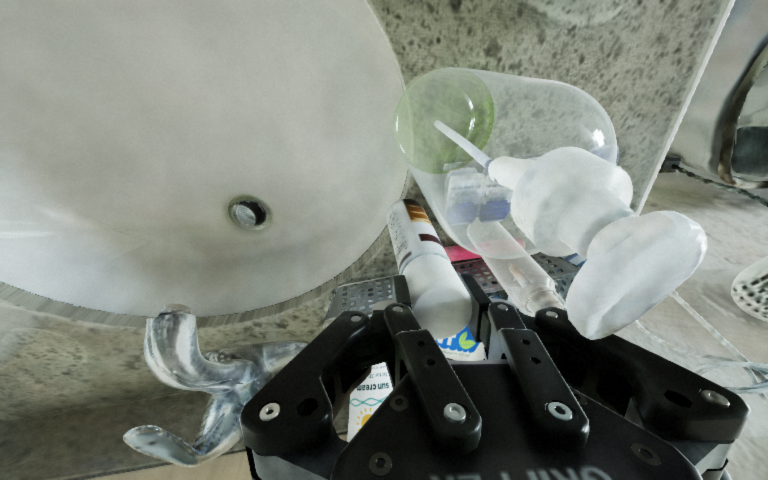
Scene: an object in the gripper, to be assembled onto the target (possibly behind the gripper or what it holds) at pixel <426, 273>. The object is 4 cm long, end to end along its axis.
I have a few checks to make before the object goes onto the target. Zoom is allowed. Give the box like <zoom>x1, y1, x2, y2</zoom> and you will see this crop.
<zoom>360, 230, 490, 360</zoom>
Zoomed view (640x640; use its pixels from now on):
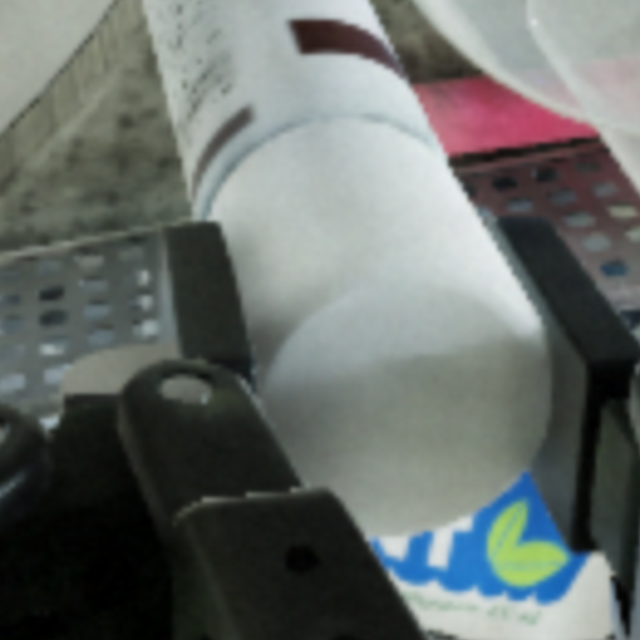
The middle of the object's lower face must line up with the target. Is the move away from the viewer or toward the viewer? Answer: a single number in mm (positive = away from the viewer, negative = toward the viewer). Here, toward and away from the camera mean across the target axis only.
0.1
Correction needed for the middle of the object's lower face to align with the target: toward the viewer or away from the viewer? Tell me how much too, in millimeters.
0.1 mm away
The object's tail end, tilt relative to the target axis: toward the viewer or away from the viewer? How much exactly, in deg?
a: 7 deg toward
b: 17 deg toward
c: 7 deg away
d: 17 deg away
b
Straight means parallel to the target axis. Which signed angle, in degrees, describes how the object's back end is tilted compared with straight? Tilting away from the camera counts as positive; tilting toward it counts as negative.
-17°
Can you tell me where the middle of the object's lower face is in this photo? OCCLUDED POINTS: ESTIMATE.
(335, 241)
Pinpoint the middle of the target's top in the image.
(326, 215)
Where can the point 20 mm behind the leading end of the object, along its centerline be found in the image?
(363, 315)
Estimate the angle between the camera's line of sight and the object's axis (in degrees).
27
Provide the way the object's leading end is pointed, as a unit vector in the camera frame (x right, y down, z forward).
[-0.01, -0.30, 0.96]
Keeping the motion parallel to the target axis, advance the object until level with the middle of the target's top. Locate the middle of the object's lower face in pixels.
(326, 215)
